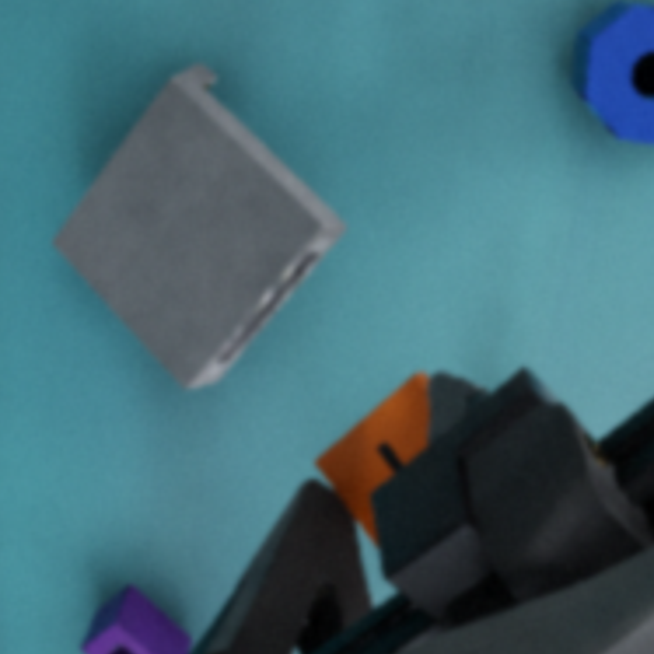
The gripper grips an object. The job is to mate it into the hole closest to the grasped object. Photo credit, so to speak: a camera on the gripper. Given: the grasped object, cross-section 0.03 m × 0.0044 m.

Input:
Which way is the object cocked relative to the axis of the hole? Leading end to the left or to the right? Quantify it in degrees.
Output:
7° right
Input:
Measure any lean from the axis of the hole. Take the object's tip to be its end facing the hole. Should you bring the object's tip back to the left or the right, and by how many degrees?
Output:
The left, 7°
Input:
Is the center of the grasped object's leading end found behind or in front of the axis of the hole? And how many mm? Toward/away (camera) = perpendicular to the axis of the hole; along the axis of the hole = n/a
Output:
Unclear from this view: probably between 3 mm in front and 9 mm behind. I'd look again from closer, or from another side.
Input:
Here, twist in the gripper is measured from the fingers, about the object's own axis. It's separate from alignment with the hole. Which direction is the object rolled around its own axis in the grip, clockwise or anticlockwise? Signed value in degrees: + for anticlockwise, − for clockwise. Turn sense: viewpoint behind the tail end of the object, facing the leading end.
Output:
+6
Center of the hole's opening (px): (267, 309)
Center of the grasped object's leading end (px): (366, 417)
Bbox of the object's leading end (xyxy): [312, 370, 423, 462]
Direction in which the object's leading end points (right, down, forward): [-0.59, -0.79, 0.14]
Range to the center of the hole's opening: 21.1 cm
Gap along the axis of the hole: 30 mm
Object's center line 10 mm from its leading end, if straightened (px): (401, 453)
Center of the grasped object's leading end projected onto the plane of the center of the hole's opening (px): (264, 311)
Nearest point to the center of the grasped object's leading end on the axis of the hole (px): (369, 414)
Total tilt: 7°
